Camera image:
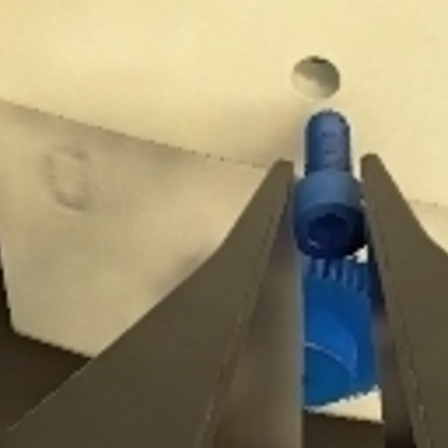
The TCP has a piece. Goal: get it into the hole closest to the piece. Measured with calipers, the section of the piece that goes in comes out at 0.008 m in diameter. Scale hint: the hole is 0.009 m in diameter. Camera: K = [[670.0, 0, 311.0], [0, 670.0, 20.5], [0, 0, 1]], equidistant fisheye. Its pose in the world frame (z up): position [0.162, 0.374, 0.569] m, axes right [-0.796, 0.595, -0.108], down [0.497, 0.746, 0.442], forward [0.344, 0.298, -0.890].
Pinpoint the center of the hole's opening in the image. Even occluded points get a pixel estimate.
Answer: (315, 79)
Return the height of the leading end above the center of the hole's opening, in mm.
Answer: 2.6
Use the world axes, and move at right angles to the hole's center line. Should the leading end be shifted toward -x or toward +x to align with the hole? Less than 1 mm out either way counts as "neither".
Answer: -x
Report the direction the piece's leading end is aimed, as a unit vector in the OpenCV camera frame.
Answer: [0.01, -0.43, 0.90]
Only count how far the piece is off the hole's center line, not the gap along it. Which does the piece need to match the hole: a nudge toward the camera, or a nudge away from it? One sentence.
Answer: It needs a nudge toward the camera.
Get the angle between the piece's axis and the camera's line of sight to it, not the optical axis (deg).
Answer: 35
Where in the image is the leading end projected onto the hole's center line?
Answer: (313, 87)
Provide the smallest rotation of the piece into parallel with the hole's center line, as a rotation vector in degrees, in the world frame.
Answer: [3, 5, 0]
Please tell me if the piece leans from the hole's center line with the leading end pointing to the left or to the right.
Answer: left
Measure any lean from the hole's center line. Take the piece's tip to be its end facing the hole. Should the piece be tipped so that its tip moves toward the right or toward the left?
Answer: Its tip should move toward the right.
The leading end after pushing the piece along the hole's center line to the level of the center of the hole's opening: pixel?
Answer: (329, 120)
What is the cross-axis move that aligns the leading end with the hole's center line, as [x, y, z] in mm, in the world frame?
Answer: [-3.1, -8.6, 0.0]
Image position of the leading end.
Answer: (327, 128)
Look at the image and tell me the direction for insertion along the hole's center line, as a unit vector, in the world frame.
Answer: [0.00, 0.00, -1.00]
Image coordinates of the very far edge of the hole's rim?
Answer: (311, 100)
